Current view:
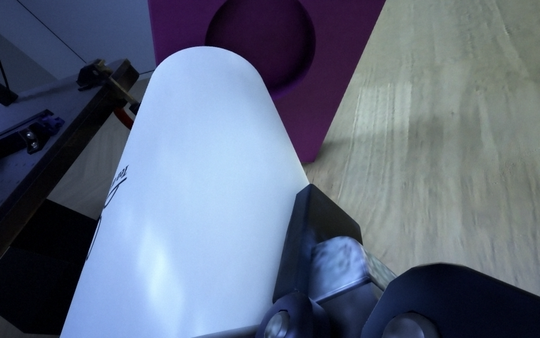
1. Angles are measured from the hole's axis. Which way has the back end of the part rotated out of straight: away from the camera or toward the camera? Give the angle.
Away from the camera, 3°

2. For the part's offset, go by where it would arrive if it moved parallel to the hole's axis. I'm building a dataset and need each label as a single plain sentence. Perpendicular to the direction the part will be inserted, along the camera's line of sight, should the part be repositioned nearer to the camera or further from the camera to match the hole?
It should be repositioned nearer to the camera.

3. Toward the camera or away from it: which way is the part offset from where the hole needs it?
Away

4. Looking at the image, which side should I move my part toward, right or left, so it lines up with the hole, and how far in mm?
Right, 37.4 mm

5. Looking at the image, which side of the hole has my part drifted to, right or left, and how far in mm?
Left, 37.4 mm

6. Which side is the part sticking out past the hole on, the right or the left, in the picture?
left

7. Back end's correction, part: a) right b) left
a

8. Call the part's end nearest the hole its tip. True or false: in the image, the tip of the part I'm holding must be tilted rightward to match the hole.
False
